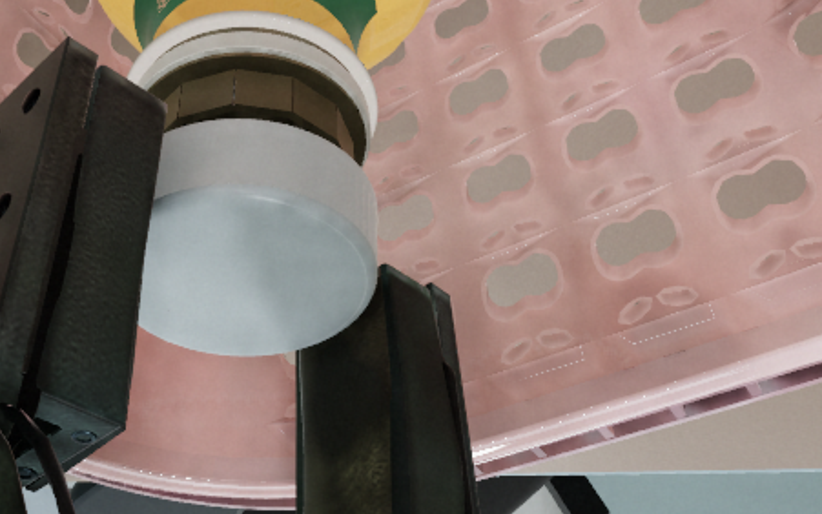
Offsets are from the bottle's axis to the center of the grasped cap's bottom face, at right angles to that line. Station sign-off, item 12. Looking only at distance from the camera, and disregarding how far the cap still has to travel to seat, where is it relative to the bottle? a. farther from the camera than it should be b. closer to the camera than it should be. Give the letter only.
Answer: b
